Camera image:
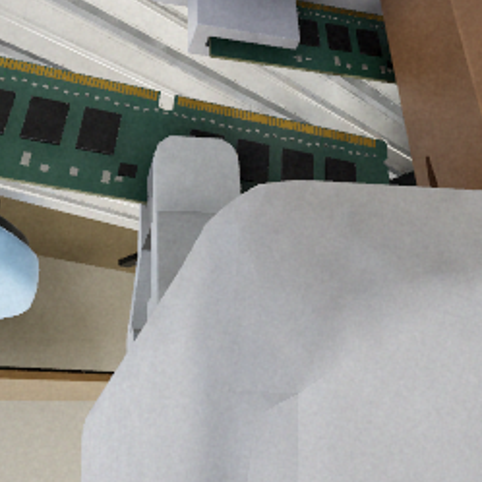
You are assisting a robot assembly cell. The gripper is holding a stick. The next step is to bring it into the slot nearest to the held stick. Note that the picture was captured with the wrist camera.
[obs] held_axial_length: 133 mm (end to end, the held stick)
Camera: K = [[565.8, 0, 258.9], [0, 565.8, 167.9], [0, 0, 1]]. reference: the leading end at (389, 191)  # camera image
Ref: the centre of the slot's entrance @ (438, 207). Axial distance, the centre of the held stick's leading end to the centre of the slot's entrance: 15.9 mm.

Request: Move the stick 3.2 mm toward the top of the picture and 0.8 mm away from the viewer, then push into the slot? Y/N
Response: No. That move goes the wrong way. Tilt the stick's back end 6° toward the bottom of the picture and 3° toward the viewer, pivoting on its leading end. Move the stick 3.2 mm toward the bottom of the picture and 0.8 mm away from the viewer. Then guide it straight in.
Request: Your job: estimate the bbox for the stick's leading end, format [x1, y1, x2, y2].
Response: [385, 141, 393, 247]
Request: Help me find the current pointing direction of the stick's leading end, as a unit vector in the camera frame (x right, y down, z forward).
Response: [0.95, 0.19, 0.24]
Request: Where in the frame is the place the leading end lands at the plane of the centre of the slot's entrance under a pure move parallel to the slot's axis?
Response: (440, 195)
